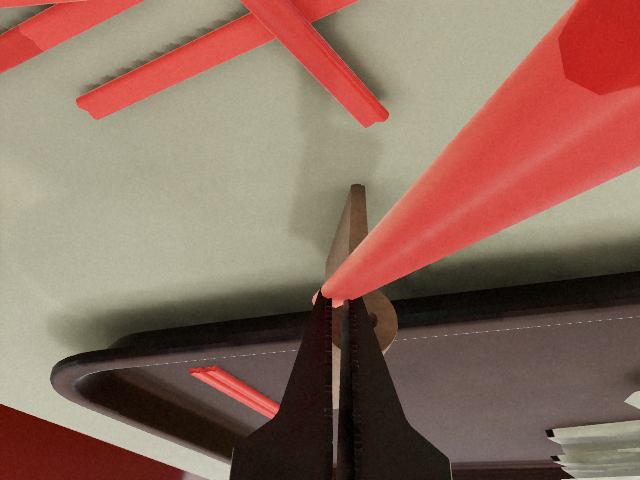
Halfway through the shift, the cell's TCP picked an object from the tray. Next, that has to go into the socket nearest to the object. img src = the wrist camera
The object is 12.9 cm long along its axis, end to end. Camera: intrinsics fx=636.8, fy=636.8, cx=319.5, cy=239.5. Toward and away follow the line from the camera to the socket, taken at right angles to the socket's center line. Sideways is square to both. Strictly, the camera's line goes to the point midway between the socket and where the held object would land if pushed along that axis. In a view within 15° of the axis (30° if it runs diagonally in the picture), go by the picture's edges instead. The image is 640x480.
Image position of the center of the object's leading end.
(326, 301)
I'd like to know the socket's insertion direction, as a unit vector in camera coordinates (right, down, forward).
[-0.14, 0.48, 0.86]
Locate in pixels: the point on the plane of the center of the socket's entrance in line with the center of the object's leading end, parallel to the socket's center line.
(325, 303)
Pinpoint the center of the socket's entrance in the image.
(360, 319)
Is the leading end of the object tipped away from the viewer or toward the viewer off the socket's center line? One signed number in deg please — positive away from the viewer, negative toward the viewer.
21
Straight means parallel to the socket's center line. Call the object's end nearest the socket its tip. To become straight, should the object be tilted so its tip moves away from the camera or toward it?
It should be tilted so its tip moves toward the camera.
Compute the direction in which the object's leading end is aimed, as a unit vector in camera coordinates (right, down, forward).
[-0.06, 0.15, 0.99]
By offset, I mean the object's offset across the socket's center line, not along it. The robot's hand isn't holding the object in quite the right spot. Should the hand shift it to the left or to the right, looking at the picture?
It should shift it to the right.
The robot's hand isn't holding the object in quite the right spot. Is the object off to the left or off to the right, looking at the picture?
It's off to the left.
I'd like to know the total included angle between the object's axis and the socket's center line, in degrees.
21
